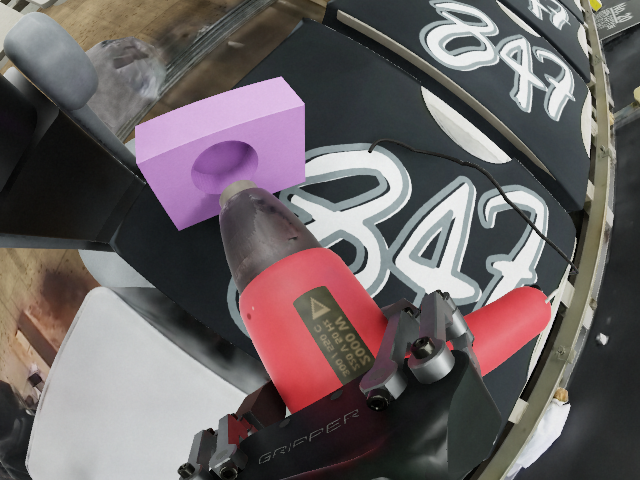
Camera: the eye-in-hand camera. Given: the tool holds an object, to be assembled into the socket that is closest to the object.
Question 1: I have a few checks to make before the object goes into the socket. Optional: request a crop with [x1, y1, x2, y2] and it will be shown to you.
[30, 120, 350, 440]
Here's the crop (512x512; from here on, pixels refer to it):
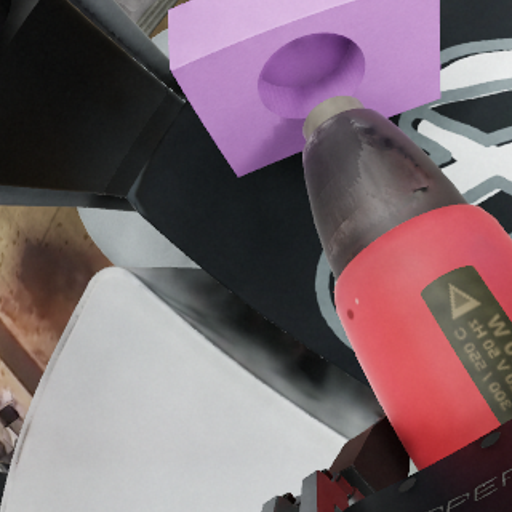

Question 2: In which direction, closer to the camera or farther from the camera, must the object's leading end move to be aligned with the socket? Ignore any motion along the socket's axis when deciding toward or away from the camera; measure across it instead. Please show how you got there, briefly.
Leading end at (333, 120), socket at (312, 78)
Gap along the axis ≈ 14.5 mm
Pushed straight in, it lands at (325, 100)
Its miss has a component of 24.8 px farther from the camera
Scale that way ≈ 1.44 px/mm
Offset = 24.8 / 1.44 = 17.2 mm
Answer: Closer

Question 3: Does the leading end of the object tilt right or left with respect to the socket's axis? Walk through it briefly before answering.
Leading end at (333, 120)
50 mm back along its center line: (377, 199)
If it were straight, that would be at (369, 204)
The difference has a component of 9.8 px right
At about 2.37 px/mm, that's 9.8 / 2.37 = 4.1 mm
Its tail end leans asin(4.1 / 50) = 5° that way, so its leading end points left
Answer: Left

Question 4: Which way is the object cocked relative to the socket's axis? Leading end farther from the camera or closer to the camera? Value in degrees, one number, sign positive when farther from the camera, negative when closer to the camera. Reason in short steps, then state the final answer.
Leading end at (333, 120)
50 mm back along its center line: (377, 199)
If it were straight, that would be at (369, 204)
The difference has a component of 1.4 px closer to the camera
At about 1.17 px/mm, that's 1.4 / 1.17 = 1.2 mm
Its tail end leans asin(1.2 / 50) = 1° that way, so its leading end points farther from the camera
Answer: 1
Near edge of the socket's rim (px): (296, 38)
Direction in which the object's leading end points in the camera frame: [-0.52, -0.74, 0.43]
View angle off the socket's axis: 44 degrees
